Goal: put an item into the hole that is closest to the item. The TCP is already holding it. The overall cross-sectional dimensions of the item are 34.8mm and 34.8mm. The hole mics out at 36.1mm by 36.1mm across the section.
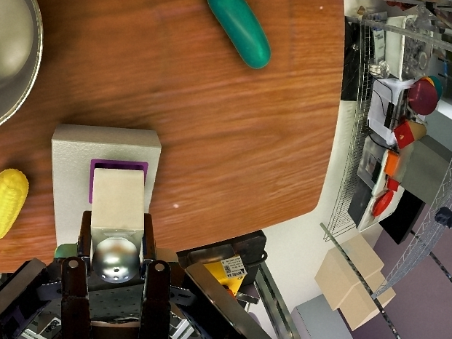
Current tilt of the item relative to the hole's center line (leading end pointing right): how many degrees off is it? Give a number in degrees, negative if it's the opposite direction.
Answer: +3.2

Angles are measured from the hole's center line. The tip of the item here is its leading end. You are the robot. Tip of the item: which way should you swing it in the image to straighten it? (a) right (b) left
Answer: b

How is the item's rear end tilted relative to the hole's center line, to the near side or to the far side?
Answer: Near side

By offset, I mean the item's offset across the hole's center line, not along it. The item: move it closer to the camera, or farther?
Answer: Farther

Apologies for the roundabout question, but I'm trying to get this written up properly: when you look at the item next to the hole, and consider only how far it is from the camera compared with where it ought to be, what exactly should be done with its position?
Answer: Move it farther from the camera

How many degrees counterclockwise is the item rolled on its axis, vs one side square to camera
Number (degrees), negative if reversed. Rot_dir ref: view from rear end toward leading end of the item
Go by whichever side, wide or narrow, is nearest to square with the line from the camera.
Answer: -1.4

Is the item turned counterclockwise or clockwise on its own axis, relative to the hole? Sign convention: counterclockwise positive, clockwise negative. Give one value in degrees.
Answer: +2.6

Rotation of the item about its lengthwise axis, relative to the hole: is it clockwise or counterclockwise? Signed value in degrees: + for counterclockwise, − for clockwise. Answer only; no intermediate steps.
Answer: +2.6

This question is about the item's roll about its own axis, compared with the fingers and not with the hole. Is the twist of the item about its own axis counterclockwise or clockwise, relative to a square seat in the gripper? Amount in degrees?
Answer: Clockwise, 0.3 degrees

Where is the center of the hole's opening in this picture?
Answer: (117,184)

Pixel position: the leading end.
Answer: (118,188)

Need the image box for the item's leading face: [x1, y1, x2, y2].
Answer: [94, 167, 144, 207]

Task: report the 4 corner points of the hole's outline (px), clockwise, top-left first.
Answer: (94,162), (144,165), (137,202), (92,200)

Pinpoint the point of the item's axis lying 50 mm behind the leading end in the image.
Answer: (116,238)

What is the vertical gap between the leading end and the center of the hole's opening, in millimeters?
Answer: 8.9 mm

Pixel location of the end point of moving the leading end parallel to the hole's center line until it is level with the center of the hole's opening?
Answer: (117,181)

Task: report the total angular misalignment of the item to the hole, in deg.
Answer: 3.6 degrees
